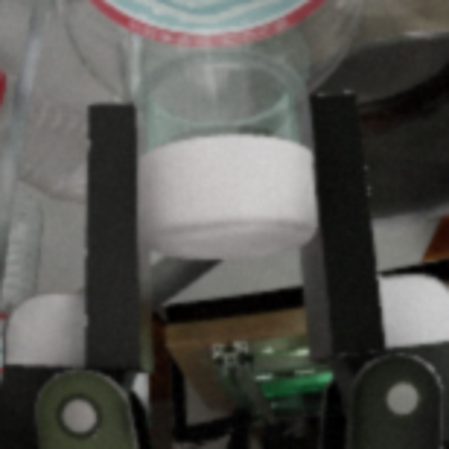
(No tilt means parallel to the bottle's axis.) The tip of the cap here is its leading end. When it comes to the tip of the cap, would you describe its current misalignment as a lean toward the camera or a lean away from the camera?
Toward
